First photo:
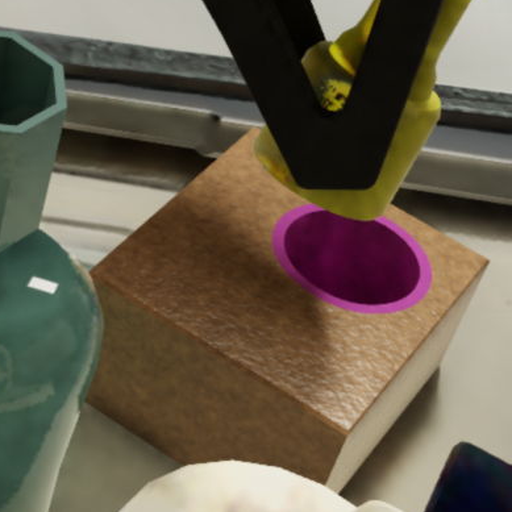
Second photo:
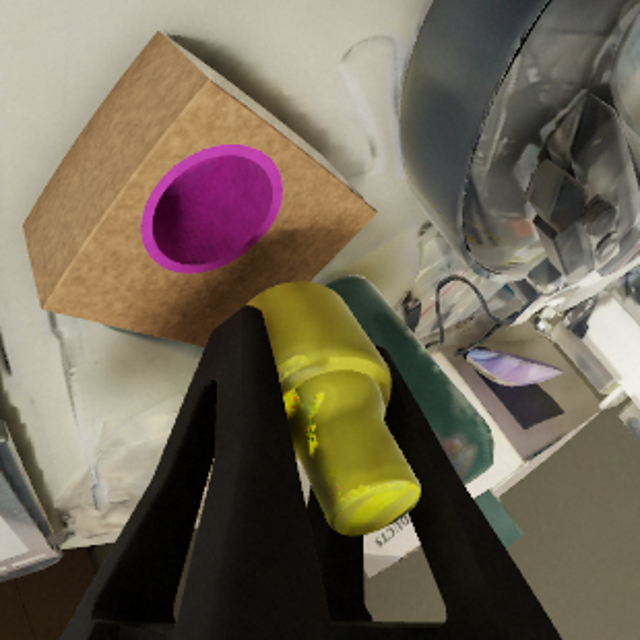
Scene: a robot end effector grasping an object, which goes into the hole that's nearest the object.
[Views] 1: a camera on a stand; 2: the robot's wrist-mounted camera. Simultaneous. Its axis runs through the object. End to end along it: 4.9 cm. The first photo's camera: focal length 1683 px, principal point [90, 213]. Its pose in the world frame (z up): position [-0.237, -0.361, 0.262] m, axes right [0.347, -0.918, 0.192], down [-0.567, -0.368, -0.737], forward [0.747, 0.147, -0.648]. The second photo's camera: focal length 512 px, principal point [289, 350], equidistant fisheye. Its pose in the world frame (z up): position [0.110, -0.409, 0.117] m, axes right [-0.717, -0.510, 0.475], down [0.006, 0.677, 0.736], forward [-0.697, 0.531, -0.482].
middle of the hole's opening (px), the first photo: [352, 255]
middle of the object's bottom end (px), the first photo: [316, 182]
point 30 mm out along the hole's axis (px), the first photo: [395, 148]
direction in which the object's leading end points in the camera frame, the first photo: [-0.43, 0.82, 0.38]
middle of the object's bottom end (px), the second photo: [288, 335]
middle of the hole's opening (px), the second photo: [213, 213]
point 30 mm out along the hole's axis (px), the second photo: [276, 306]
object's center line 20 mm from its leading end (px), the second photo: [317, 394]
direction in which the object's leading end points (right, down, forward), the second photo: [-0.29, -0.59, 0.76]
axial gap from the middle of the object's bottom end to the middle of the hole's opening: 25.8 mm
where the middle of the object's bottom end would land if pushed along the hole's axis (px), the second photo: [239, 261]
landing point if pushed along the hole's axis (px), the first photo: [281, 274]
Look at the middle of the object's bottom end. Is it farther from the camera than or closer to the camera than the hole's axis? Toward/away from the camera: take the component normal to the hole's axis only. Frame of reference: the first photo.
closer
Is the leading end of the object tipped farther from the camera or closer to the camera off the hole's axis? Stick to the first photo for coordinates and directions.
closer
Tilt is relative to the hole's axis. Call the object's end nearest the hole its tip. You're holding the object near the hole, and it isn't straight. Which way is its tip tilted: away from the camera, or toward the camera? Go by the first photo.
toward
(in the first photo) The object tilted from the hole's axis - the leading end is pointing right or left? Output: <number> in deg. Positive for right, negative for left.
-9
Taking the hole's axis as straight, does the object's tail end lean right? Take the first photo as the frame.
yes
